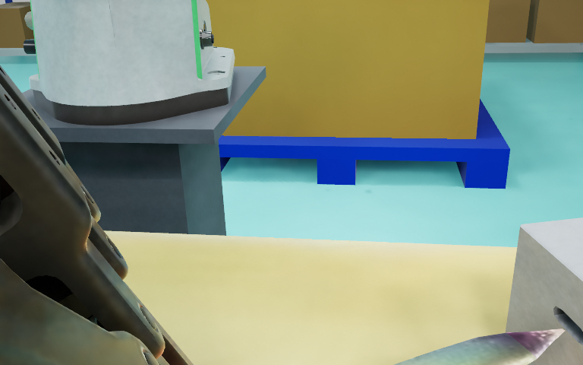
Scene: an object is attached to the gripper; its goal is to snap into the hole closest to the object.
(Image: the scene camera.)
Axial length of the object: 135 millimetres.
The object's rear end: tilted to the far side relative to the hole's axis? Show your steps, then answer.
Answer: If it were straight, the object would be seen about 59° from end-on
It's seen about 51° from end-on
Its rear end leans 59 - 51 = 8° to the near side, so its leading end points to the far side
Final answer: No

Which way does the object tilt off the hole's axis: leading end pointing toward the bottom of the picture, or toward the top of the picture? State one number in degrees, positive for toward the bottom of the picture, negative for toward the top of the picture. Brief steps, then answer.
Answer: Leading end at x=563, y=329
20 mm back along its center line: x=504, y=351
If it were straight, that would be at x=494, y=339
The difference has a component of 12.8 px toward the bottom of the picture
At about 4.01 px/mm, that's 12.8 / 4.01 = 3.2 mm
Its rear end leans asin(3.2 / 20) = 9° that way, so its leading end points toward the top of the picture
Final answer: -9

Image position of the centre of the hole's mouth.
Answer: x=569, y=325

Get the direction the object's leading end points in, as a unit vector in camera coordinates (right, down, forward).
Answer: [0.92, -0.19, 0.33]

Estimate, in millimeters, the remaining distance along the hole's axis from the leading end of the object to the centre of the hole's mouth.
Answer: 1.7 mm

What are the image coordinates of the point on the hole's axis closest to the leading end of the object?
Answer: x=564, y=326

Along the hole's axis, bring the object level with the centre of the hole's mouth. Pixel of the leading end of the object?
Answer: x=569, y=328
